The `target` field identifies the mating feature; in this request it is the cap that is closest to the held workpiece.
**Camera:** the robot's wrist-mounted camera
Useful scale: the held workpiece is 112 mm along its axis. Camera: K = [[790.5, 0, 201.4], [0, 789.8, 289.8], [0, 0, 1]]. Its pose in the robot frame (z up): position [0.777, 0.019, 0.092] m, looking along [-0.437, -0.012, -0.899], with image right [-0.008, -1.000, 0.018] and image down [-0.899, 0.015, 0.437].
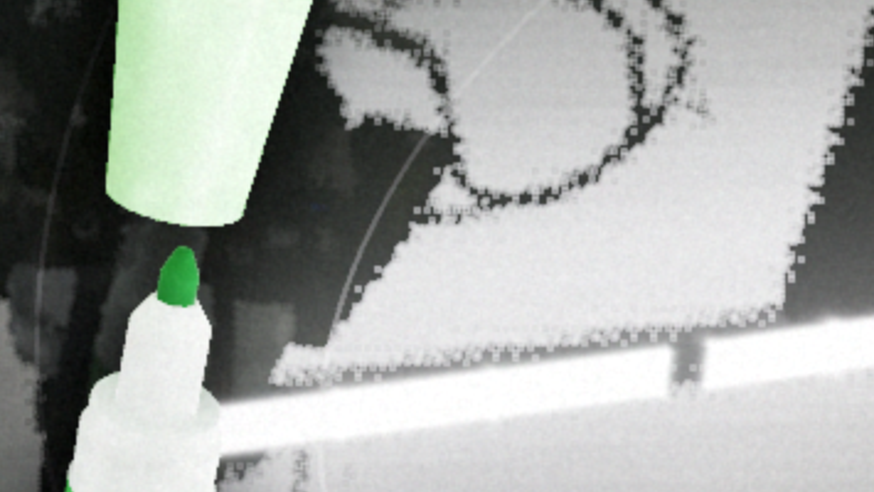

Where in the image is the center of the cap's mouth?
(174, 198)
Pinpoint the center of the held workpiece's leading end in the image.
(184, 248)
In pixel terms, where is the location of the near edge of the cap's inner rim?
(169, 220)
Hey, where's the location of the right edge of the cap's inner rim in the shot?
(236, 211)
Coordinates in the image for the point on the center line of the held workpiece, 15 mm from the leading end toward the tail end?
(162, 370)
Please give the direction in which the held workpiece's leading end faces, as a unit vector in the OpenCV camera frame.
[0.18, -0.91, -0.36]
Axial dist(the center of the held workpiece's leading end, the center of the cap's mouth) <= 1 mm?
no
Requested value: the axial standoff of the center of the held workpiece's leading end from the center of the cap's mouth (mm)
4
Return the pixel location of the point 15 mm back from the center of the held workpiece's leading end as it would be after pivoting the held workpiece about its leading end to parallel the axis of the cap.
(160, 365)
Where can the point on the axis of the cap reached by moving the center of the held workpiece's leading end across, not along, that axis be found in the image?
(168, 231)
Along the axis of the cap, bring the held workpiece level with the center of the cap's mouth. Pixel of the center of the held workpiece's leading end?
(191, 214)
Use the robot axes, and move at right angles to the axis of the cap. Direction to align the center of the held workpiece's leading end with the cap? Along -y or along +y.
+y
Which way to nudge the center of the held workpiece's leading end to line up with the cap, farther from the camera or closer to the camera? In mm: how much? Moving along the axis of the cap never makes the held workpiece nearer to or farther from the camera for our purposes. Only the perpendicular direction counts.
4 mm farther
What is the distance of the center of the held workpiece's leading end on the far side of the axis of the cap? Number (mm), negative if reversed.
-4
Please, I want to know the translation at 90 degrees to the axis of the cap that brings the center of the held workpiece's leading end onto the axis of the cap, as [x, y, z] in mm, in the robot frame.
[0.4, 1.8, -4.0]
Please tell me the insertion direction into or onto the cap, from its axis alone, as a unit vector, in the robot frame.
[0.98, -0.20, 0.00]
